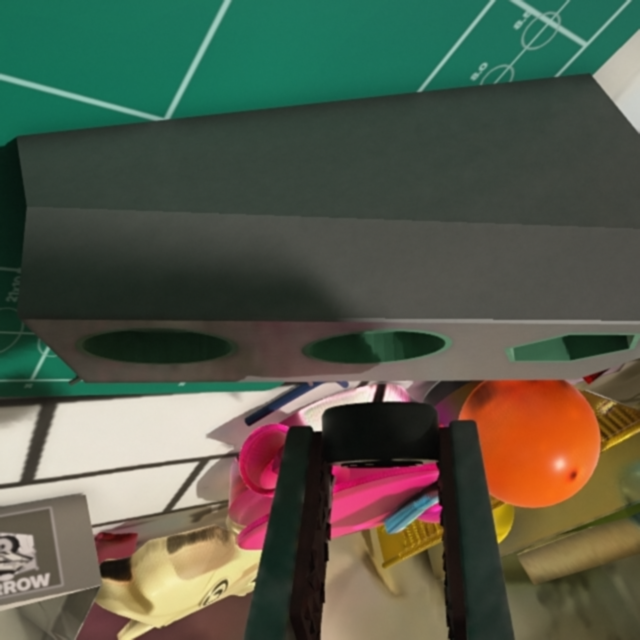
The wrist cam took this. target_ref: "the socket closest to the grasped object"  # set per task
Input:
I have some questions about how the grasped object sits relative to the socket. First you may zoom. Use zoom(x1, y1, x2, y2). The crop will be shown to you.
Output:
zoom(250, 270, 480, 500)
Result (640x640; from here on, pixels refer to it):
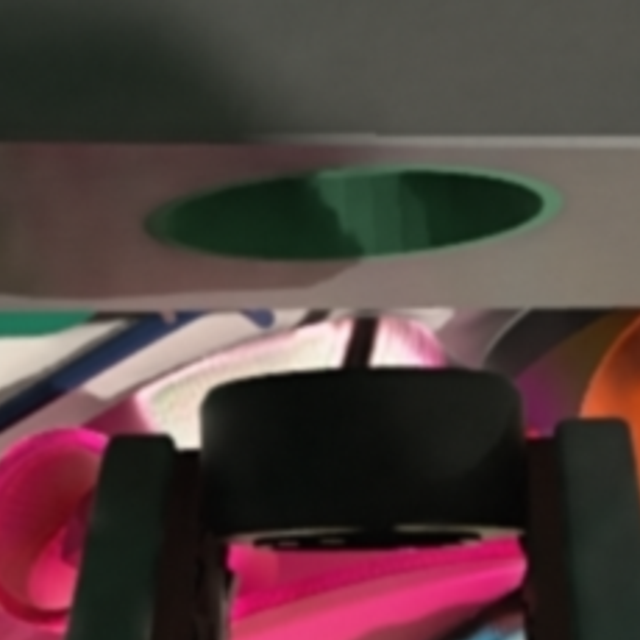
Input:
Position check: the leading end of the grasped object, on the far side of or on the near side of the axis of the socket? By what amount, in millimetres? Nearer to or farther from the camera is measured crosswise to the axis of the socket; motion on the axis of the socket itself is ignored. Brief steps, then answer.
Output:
Leading end at x=359, y=388, socket at x=351, y=218
Gap along the axis ≈ 12.4 mm
Pushed straight in, it lands at x=349, y=228
Its miss has a component of 9.7 px to the far side
Scale that way ≈ 2.88 px/mm
Offset = 9.7 / 2.88 = 3.4 mm
Answer: Far side, 3.4 mm
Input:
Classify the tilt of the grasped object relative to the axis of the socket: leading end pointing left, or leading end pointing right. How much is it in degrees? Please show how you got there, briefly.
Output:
Leading end at x=359, y=388
10 mm back along its center line: x=365, y=523
If it were straight, that would be at x=368, y=523
The difference has a component of 2.2 px left
At about 13.56 px/mm, that's 2.2 / 13.56 = 0.2 mm
Its rear end leans asin(0.2 / 10) = 1° that way, so its leading end points right
Answer: Right, 1 degree
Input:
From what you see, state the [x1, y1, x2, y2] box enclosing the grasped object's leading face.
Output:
[198, 363, 522, 409]
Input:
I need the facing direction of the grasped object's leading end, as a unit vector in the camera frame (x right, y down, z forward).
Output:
[-0.02, -0.96, 0.27]
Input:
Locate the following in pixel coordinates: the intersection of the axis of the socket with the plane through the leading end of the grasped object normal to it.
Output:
x=361, y=382
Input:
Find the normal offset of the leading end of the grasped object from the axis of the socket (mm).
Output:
3.4 mm
